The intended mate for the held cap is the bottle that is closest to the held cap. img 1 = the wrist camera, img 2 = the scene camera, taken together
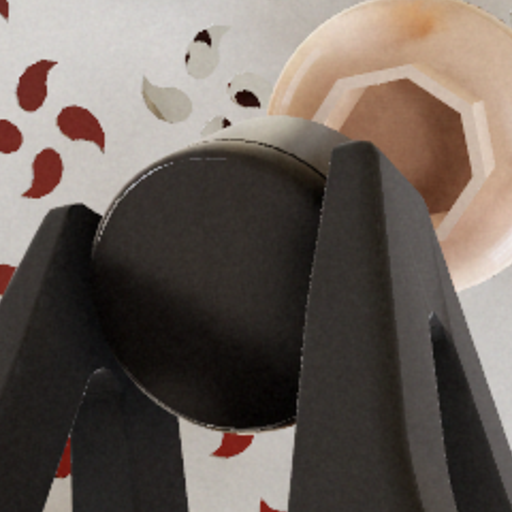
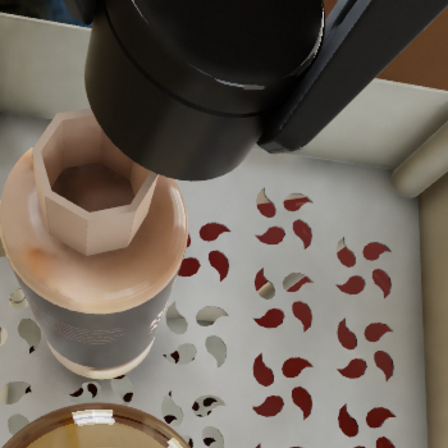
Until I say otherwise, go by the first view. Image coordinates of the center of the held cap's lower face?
(285, 244)
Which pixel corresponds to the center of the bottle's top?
(391, 160)
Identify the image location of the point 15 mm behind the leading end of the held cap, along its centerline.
(230, 288)
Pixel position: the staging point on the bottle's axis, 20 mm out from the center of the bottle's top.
(363, 180)
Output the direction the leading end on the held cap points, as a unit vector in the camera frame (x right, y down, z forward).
[0.32, -0.24, 0.92]
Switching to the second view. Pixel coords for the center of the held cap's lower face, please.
(176, 95)
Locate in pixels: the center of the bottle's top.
(96, 161)
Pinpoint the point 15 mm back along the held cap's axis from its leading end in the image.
(219, 12)
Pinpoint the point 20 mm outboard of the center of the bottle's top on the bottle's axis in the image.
(101, 80)
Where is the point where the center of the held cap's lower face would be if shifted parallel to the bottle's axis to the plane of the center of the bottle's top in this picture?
(157, 167)
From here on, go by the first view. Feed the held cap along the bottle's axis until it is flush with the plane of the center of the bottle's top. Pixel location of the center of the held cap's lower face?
(321, 217)
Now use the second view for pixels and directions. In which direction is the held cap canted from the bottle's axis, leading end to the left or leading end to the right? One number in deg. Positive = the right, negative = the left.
-10
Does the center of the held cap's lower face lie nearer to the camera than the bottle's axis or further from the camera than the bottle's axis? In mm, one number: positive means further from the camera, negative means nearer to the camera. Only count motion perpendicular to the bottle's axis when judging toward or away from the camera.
1.4
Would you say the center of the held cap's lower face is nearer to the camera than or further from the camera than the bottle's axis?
Further
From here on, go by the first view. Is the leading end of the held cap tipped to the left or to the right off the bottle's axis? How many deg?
Right, 7°
